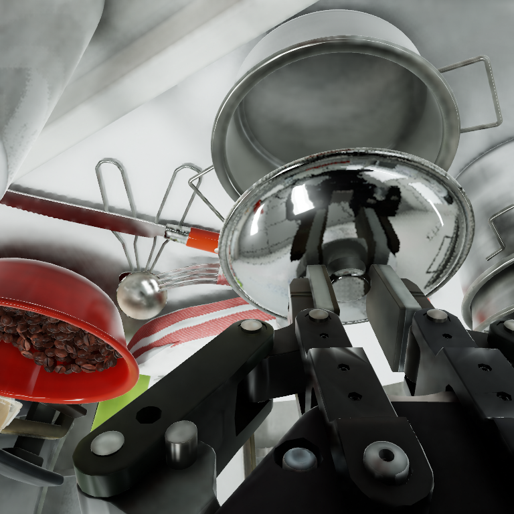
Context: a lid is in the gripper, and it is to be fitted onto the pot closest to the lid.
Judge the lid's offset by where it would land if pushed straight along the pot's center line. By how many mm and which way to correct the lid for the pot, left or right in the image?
0.9 mm left
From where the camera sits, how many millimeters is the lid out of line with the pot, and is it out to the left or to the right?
0.9 mm, to the right
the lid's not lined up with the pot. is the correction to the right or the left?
to the left
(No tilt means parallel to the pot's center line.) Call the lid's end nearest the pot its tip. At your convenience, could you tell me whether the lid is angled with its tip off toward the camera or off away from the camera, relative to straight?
Away
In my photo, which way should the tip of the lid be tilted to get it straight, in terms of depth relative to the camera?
Toward the camera
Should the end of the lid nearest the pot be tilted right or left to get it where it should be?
right
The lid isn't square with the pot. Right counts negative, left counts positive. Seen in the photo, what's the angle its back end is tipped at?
-3°
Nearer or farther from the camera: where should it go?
nearer
